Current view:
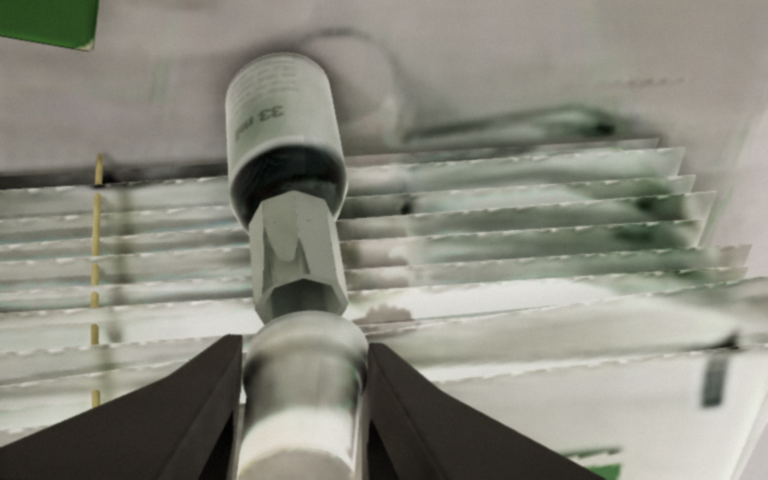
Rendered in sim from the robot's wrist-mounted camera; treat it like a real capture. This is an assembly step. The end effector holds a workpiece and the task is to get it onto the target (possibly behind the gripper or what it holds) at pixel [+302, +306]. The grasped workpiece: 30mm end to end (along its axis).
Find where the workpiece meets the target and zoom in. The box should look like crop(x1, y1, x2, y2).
crop(200, 140, 540, 480)
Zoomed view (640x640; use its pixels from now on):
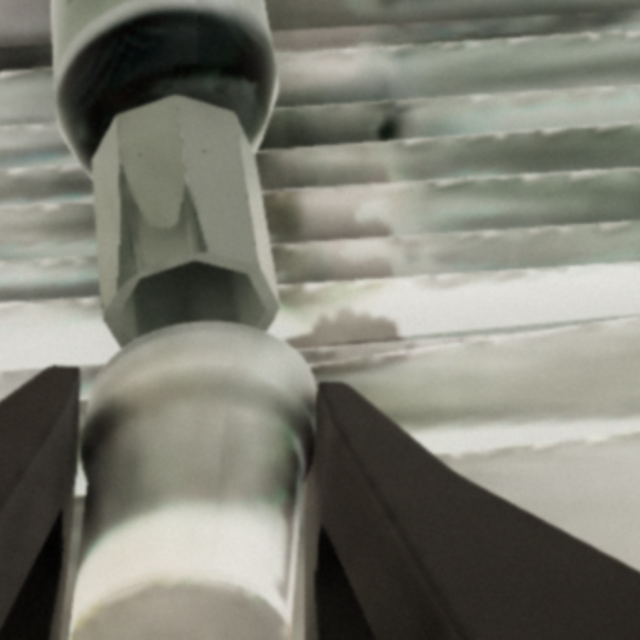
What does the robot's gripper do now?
Tilt the workpiece's back end 9° to the right and 6° away from the viewer, pivoting on its leading end. Move the workpiece 2.6 mm toward the viewer. Then slide it straight on.
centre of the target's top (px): (192, 313)
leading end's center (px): (203, 398)
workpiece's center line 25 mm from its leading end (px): (183, 605)
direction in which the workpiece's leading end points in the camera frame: [0.00, -0.60, 0.80]
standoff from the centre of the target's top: 8.7 mm
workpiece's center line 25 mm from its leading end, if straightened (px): (233, 621)
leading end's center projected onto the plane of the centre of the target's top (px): (194, 331)
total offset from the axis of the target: 2.6 mm
